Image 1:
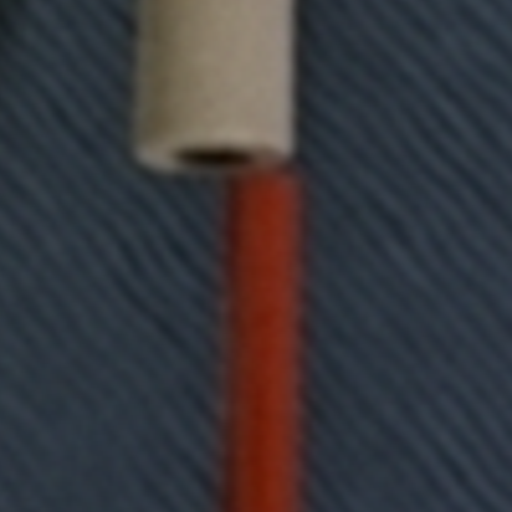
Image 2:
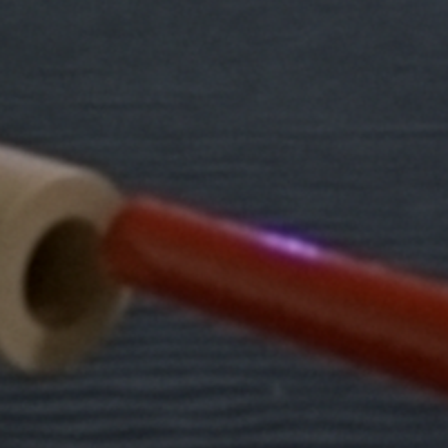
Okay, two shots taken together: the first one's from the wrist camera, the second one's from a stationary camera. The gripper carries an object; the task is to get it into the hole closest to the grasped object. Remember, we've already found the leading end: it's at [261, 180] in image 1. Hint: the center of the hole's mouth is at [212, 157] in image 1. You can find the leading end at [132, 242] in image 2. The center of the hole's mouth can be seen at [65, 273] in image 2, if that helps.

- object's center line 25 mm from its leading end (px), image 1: [259, 424]
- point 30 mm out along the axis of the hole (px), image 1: [206, 449]
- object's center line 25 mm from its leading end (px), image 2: [381, 321]
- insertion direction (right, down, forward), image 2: [-0.76, -0.15, 0.63]
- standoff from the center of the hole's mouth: 2.6 mm
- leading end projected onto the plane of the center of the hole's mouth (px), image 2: [110, 235]
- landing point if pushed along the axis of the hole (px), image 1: [261, 156]

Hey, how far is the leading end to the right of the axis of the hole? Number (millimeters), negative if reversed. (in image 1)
+5.2

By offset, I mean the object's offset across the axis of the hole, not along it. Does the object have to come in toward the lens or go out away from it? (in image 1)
out

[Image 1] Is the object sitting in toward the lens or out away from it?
in

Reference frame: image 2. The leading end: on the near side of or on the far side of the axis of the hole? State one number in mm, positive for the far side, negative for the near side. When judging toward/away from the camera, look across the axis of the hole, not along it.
+3.5
